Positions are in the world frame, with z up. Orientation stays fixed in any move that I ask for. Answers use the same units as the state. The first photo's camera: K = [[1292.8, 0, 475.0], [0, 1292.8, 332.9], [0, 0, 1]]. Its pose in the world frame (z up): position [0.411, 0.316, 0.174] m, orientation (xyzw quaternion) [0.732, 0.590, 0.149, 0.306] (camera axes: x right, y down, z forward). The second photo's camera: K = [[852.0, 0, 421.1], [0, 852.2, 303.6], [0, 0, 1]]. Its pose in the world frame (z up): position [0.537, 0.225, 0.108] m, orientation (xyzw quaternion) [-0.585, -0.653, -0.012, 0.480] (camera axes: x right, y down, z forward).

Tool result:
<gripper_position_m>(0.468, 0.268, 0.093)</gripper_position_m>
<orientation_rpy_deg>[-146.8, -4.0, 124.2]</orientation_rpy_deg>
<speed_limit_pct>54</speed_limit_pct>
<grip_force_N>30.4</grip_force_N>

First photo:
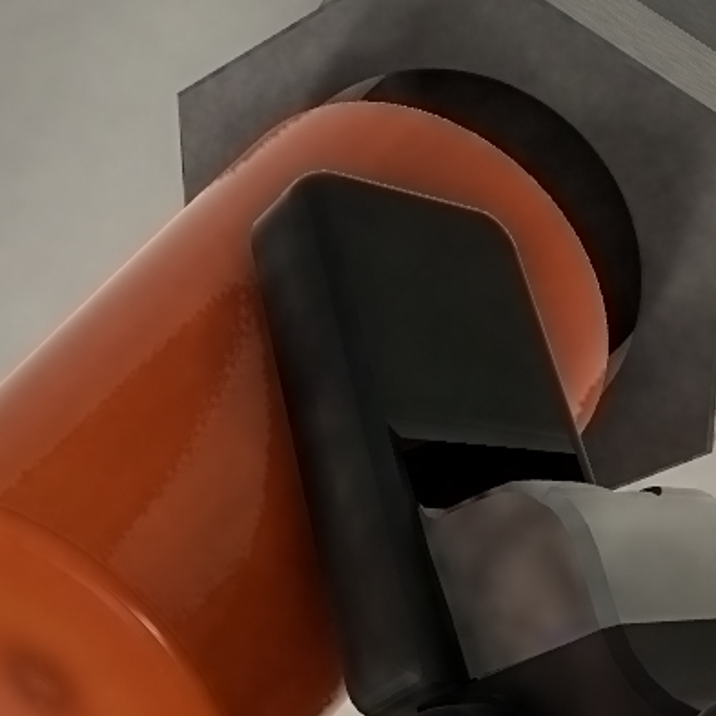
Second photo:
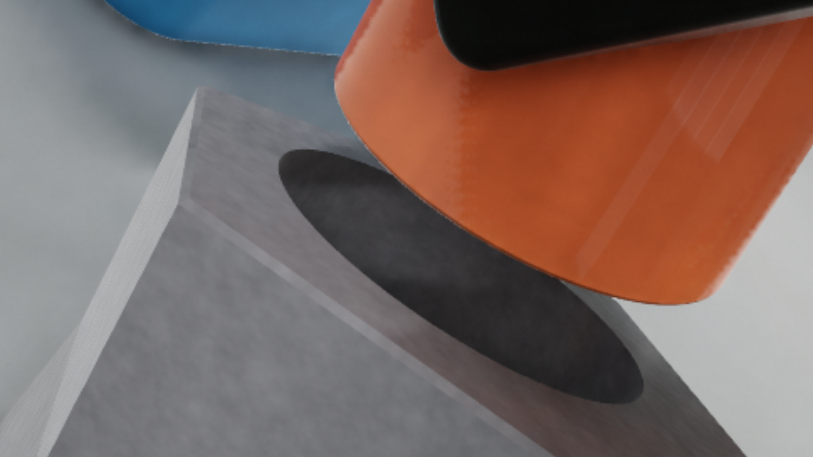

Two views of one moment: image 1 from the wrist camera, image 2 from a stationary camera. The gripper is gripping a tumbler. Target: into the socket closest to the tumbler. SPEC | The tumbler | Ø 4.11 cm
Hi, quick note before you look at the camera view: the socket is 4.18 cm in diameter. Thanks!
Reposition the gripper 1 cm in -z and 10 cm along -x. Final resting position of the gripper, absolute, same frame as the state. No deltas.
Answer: (0.368, 0.268, 0.083)

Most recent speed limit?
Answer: 54%

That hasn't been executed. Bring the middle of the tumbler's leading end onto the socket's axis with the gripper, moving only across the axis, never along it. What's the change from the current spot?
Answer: (0.000, 0.000, 0.000)
